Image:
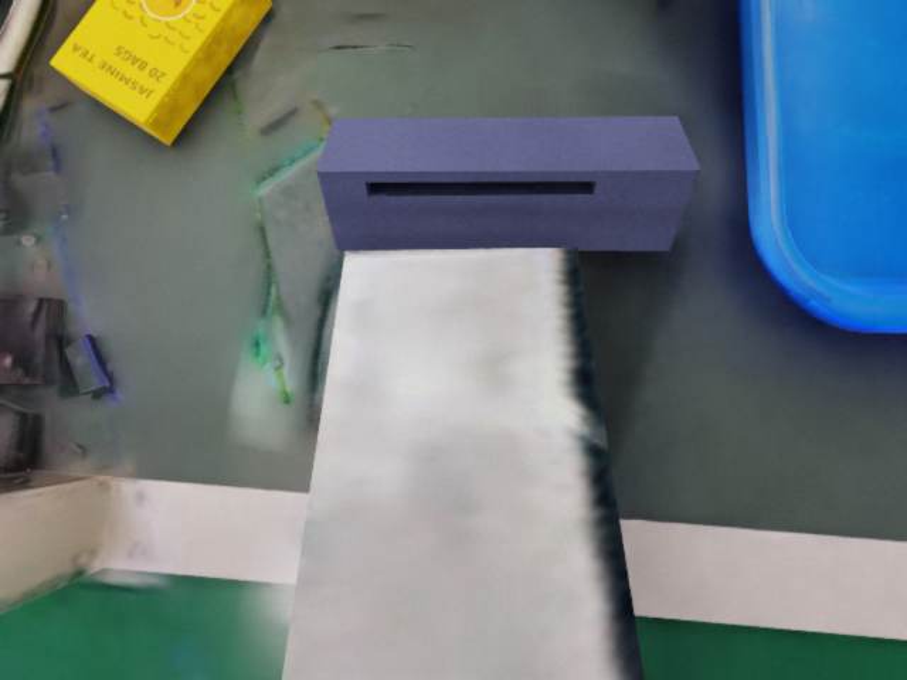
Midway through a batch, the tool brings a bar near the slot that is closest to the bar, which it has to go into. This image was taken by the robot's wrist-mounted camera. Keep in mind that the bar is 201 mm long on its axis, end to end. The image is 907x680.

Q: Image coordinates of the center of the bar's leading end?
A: [460, 254]
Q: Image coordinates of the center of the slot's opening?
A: [479, 189]
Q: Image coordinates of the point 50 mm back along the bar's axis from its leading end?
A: [461, 383]
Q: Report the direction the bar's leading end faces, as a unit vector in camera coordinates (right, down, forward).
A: [0.01, -0.84, 0.54]
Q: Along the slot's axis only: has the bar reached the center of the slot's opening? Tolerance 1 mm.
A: No
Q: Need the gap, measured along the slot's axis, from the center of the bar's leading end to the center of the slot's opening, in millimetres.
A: 19.6 mm
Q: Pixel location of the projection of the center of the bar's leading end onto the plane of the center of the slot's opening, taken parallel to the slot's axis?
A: [462, 217]
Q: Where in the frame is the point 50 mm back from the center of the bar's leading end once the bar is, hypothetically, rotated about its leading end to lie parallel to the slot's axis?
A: [456, 373]
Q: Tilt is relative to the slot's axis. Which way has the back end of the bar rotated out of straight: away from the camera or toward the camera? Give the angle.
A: Away from the camera, 7°
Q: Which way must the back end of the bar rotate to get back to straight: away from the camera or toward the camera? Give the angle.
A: Toward the camera, 7°
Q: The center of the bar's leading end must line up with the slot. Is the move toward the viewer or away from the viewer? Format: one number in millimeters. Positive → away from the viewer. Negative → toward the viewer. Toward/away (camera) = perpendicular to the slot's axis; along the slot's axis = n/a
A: -12.4
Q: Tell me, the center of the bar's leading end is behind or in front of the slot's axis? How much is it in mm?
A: Behind, 12.4 mm
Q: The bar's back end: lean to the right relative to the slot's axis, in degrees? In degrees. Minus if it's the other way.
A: 1
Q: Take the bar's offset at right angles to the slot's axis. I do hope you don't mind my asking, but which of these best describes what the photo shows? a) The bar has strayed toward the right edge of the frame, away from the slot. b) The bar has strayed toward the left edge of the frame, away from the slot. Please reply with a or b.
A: b
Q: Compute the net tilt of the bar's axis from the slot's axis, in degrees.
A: 7°
